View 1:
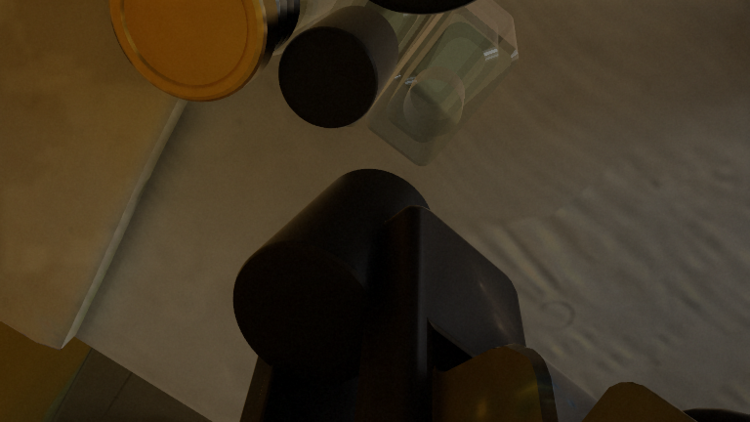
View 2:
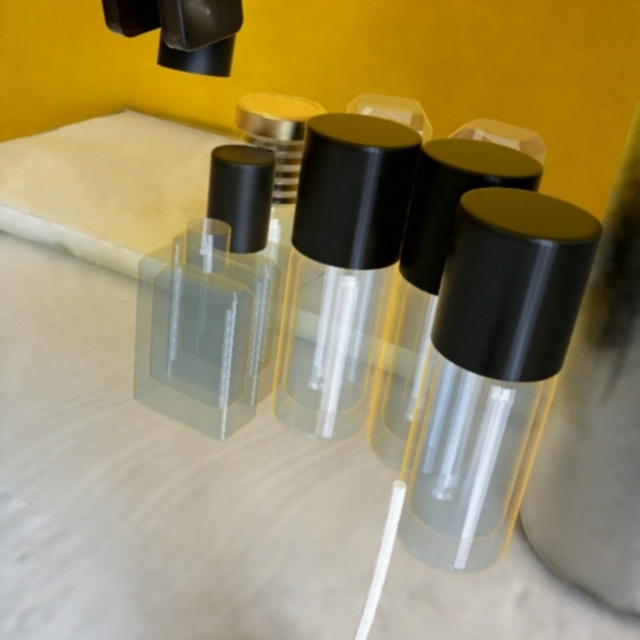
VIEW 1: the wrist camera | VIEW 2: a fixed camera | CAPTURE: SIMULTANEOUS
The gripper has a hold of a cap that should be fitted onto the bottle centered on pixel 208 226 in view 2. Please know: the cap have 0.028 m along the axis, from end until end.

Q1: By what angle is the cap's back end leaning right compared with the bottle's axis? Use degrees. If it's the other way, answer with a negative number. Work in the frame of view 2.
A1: 3.5
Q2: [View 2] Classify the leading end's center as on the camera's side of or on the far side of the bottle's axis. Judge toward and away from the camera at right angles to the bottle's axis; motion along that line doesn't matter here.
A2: far side
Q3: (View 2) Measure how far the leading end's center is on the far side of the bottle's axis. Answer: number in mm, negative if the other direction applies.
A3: 5
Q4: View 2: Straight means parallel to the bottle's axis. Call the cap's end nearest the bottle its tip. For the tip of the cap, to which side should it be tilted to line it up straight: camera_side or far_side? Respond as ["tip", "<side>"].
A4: ["tip", "far_side"]
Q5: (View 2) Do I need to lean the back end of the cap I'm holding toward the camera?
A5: Yes.
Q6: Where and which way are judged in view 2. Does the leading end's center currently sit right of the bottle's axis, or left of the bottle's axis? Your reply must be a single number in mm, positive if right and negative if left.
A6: -7
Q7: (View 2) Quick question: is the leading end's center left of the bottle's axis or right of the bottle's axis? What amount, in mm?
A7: 7 mm left
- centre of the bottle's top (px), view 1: (432, 108)
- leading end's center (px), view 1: (375, 226)
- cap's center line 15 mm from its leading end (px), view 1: (340, 270)
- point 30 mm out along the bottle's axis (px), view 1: (415, 161)
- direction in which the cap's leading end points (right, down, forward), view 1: [0.31, -0.37, 0.88]
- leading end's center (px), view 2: (193, 69)
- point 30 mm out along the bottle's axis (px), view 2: (216, 121)
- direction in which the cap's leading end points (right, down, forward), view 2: [-0.18, 0.93, 0.33]
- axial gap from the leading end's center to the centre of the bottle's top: 42 mm
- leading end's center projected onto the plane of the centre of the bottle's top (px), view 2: (184, 218)
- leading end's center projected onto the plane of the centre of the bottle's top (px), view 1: (409, 137)
